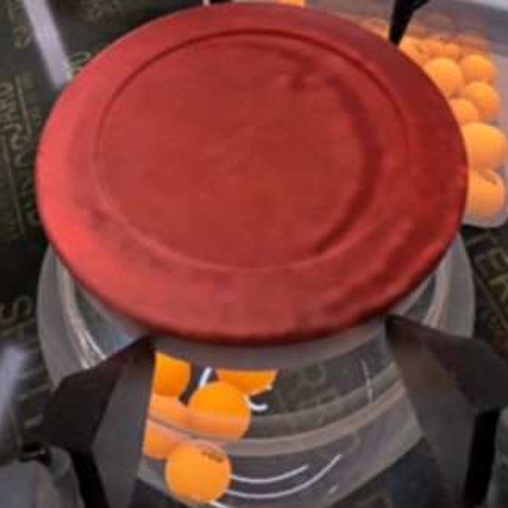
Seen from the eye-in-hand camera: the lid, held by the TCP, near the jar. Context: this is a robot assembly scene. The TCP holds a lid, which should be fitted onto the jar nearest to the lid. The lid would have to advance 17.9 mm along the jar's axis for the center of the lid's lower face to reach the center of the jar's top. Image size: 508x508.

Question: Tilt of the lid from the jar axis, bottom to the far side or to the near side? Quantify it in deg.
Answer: Far side, 4 deg
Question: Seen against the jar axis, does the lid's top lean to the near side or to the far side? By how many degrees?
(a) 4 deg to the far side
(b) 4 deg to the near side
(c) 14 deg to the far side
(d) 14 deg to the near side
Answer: b
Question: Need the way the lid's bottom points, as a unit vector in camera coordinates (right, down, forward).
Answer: [0.01, 0.29, 0.96]
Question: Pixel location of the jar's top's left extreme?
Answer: (57, 239)
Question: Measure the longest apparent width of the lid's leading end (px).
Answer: 394 px
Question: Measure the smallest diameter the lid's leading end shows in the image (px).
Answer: 326 px
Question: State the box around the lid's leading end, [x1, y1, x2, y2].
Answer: [55, 43, 449, 370]
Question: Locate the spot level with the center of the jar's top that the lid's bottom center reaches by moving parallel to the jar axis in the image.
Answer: (253, 207)
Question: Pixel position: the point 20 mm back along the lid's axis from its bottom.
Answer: (251, 134)
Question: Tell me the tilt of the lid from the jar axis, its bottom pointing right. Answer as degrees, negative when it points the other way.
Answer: -1
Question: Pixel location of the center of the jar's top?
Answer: (252, 227)
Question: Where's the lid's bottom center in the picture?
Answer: (251, 174)
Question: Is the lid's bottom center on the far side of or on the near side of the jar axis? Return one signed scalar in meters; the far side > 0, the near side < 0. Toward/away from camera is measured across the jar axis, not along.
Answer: 0.0084
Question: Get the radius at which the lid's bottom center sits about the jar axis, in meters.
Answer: 0.0084 m
